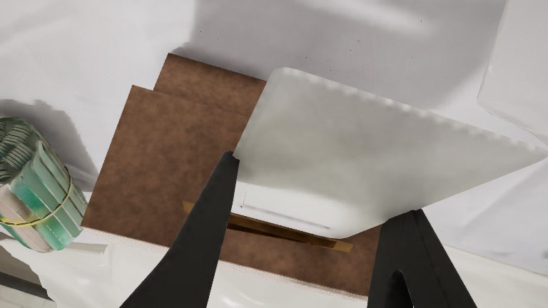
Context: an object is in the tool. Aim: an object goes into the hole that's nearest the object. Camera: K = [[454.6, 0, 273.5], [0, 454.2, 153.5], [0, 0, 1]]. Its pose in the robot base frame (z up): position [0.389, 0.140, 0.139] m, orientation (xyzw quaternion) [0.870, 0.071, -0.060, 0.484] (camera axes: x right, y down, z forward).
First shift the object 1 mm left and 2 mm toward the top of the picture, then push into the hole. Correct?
No. That move goes the wrong way. Swing the object's back end 3° left, pivoting on its leading end. Move the object 1 mm left and 2 mm toward the bottom of the picture. Then push it straight in.
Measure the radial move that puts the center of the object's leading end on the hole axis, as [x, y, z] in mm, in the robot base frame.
[-1.0, -0.2, 1.7]
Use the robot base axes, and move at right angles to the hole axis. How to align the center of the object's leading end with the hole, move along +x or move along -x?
-x
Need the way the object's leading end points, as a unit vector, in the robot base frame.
[-0.21, -0.96, -0.17]
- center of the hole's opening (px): [267, 231]
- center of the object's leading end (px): [275, 223]
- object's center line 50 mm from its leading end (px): [332, 182]
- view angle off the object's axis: 17°
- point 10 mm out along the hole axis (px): [273, 227]
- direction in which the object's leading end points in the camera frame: [-0.24, 0.32, 0.92]
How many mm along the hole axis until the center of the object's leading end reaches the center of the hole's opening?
Unclear from nearly end-on: about 0 to 16 mm. A look from the side would help.
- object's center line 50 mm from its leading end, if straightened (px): [319, 185]
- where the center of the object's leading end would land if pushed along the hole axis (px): [271, 227]
